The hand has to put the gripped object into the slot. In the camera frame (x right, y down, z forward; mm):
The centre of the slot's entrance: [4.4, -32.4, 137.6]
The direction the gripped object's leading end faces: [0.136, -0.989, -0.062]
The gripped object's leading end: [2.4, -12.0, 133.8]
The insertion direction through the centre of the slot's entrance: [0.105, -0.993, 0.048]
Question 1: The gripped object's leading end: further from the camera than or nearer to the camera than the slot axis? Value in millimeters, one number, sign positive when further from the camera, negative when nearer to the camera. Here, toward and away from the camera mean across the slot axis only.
-2.8
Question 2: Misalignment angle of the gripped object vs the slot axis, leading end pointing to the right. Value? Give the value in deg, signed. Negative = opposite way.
2
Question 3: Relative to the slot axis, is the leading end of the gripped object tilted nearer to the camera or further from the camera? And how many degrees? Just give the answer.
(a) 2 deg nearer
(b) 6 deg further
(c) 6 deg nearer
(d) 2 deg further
c
